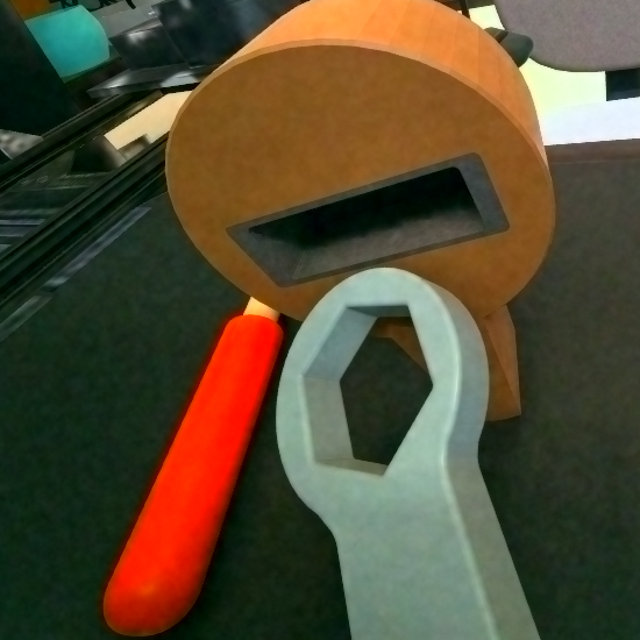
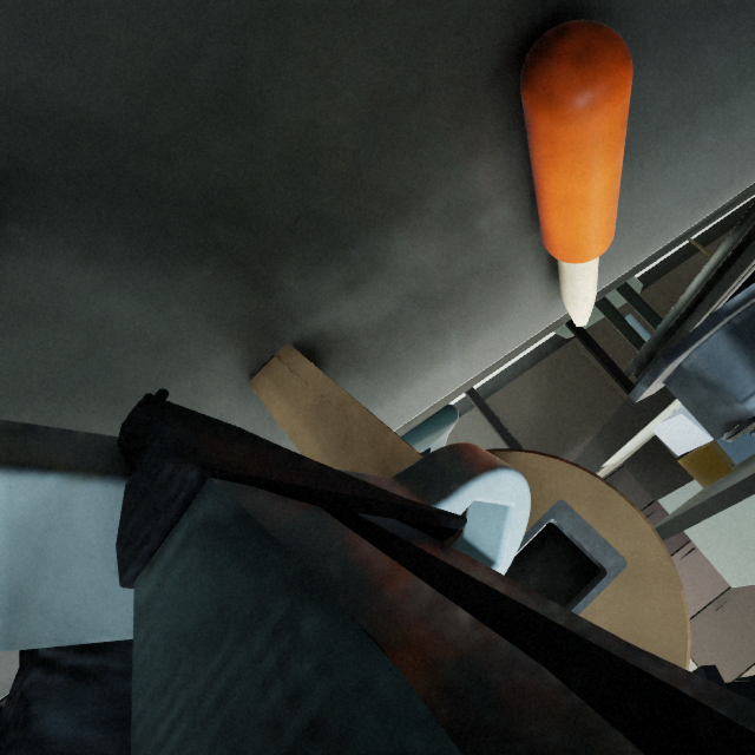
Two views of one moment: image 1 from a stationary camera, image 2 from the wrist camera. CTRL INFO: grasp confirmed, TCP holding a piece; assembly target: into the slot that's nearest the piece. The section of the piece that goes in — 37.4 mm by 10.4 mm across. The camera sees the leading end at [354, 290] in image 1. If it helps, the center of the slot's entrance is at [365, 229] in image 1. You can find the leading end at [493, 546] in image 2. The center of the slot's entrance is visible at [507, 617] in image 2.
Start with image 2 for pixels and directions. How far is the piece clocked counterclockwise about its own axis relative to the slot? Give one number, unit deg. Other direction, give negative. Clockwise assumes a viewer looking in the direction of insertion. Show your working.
Across its leading end, its midline runs from [477, 577] to [510, 515]
Matched to the slot, that would run from [472, 571] to [516, 520]
So it's rolled about 13° counterclockwise
So: 13
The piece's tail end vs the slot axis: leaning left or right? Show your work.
Leading end at [493, 546]
50 mm back along its center line: [329, 544]
If it were straight, that would be at [473, 543]
The difference has a component of 150.6 px left
At about 6.95 px/mm, that's 150.6 / 6.95 = 21.7 mm
Its tail end leans asin(21.7 / 50) = 26° that way, so its leading end points right
So: Left
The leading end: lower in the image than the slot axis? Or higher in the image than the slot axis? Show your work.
Leading end at [493, 546], slot at [507, 617]
Gap along the axis ≈ 3.1 mm
Pushed straight in, it lands at [494, 546]
Its miss has a component of 71.3 px toward the top of the picture
Scale that way ≈ 5.09 px/mm
Offset = 71.3 / 5.09 = 14.0 mm
So: Higher
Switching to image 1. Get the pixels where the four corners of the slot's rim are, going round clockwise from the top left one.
[245, 228], [457, 165], [487, 229], [293, 280]
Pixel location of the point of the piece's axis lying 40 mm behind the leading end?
[415, 526]
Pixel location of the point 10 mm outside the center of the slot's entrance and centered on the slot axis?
[353, 270]
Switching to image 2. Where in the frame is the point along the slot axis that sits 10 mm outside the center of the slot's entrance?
[505, 622]
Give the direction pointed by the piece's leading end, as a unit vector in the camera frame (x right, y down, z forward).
[0.62, 0.20, 0.76]
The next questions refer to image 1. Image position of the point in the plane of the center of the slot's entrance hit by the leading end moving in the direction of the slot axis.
[357, 278]
